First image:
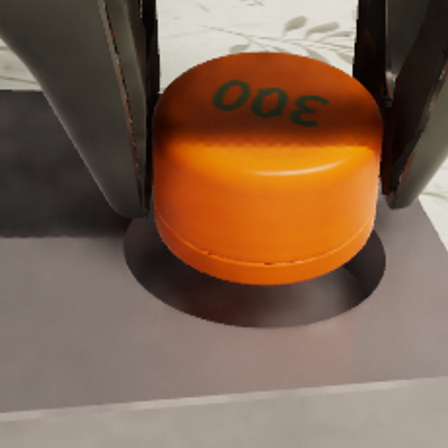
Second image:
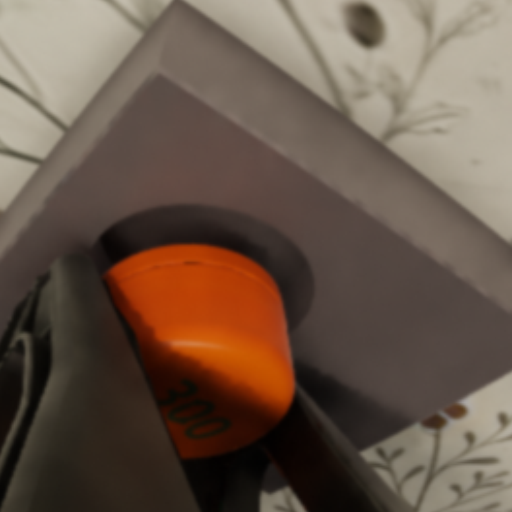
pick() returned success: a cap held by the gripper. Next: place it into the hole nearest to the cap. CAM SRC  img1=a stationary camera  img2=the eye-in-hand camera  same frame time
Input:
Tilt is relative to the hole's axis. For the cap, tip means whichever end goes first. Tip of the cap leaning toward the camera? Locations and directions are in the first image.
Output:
No

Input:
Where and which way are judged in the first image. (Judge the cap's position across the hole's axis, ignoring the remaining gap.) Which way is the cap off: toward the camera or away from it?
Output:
Away from the camera, 1.9 mm.

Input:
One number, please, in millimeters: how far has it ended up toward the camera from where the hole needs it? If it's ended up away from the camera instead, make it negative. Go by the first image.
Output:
-1.9 mm

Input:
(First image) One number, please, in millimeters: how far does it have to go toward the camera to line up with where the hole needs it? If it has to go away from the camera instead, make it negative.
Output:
+1.9 mm

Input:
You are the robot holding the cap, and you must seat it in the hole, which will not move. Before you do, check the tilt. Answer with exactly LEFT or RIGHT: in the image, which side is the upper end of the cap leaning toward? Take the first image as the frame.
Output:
LEFT

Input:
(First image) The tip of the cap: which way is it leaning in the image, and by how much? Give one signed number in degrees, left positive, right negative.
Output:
-3.1°
